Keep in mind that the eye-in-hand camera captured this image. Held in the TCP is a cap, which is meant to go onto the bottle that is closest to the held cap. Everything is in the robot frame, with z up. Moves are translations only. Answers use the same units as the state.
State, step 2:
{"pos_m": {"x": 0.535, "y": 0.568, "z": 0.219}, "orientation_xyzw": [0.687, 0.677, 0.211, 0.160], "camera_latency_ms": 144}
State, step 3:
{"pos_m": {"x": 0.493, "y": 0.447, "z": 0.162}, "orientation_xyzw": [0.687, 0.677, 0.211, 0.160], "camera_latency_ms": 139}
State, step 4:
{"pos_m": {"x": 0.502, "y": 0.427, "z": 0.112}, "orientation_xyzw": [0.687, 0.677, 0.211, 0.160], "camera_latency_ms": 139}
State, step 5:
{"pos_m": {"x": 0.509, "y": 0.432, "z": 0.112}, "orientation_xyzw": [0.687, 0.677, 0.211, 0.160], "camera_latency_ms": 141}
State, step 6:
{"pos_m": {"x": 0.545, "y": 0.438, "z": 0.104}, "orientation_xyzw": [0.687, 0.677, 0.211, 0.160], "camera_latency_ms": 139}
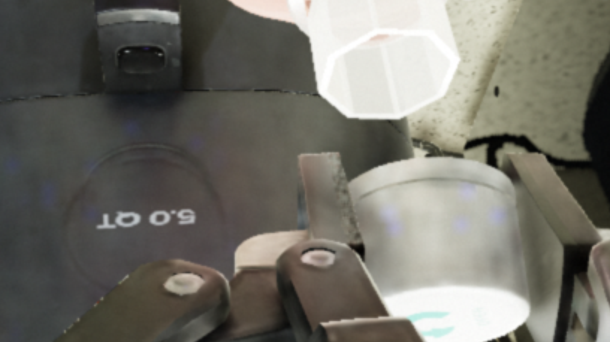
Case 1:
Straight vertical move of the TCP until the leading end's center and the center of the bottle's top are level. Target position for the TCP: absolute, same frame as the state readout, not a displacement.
{"x": 0.545, "y": 0.438, "z": 0.083}
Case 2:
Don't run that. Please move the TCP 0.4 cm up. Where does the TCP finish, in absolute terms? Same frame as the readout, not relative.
{"x": 0.545, "y": 0.438, "z": 0.108}
